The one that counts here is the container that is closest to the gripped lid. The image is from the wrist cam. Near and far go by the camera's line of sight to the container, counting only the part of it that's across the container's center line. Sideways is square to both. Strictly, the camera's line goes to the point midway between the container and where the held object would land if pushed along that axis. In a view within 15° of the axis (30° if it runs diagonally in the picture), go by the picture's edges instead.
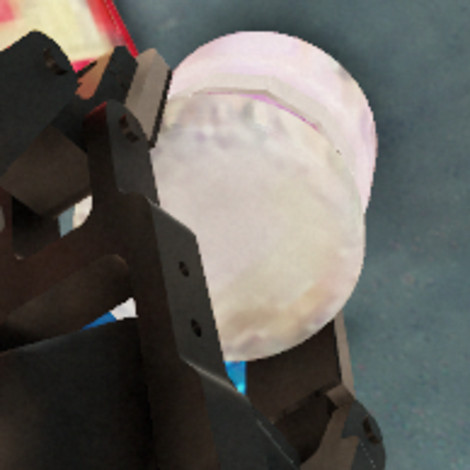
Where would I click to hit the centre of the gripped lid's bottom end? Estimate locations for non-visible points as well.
x=222, y=218
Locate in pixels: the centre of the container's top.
x=241, y=191
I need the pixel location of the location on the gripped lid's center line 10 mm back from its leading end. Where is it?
x=215, y=248
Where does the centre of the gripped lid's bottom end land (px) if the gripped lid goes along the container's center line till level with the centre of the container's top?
x=243, y=176
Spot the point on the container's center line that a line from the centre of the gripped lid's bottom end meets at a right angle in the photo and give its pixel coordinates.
x=219, y=235
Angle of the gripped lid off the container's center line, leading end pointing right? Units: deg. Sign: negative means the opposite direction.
-8.6
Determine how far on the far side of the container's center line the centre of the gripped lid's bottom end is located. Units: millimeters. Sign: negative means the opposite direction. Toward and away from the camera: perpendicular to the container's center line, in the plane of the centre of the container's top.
-4
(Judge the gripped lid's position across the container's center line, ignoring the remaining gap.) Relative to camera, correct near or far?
Far
